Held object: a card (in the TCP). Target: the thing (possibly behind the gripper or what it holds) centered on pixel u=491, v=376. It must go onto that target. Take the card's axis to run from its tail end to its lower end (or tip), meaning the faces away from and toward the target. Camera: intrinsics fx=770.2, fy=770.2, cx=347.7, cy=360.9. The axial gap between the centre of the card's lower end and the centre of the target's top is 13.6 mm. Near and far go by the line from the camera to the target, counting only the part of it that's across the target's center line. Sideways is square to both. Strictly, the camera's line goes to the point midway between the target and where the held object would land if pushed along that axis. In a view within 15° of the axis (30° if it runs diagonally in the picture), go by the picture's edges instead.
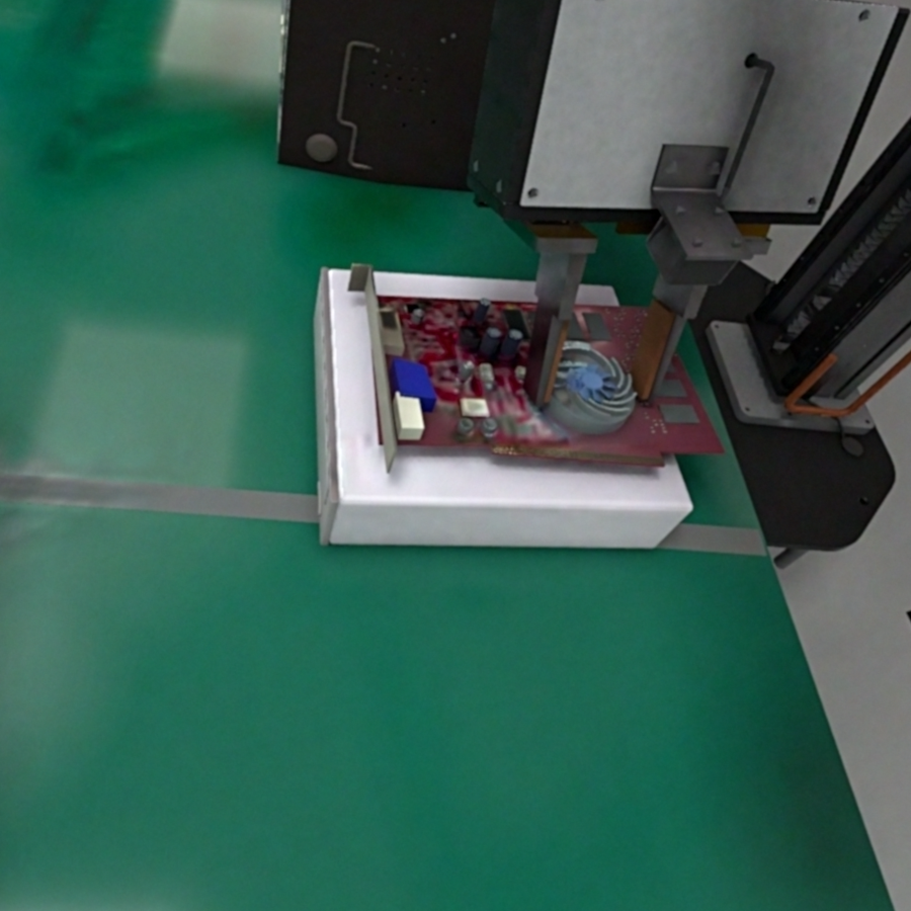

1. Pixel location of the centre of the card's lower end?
(530, 375)
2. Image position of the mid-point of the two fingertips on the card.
(588, 393)
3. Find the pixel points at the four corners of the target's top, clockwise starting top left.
(321, 266), (612, 284), (695, 508), (330, 500)
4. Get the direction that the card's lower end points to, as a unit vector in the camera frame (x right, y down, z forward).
[-0.14, 0.66, 0.74]
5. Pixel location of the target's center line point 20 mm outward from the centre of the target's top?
(503, 352)
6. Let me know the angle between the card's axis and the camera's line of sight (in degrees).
46°
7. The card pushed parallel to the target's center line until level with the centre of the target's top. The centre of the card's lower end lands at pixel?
(522, 392)
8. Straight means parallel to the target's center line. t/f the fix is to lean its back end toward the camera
true
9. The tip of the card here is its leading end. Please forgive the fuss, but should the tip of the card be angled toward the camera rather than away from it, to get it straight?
No
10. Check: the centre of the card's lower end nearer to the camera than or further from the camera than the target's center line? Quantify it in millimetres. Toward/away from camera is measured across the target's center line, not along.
nearer, 0.5 mm
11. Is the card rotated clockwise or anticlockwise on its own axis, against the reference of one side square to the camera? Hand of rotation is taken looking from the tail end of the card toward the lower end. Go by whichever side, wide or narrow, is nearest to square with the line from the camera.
anticlockwise
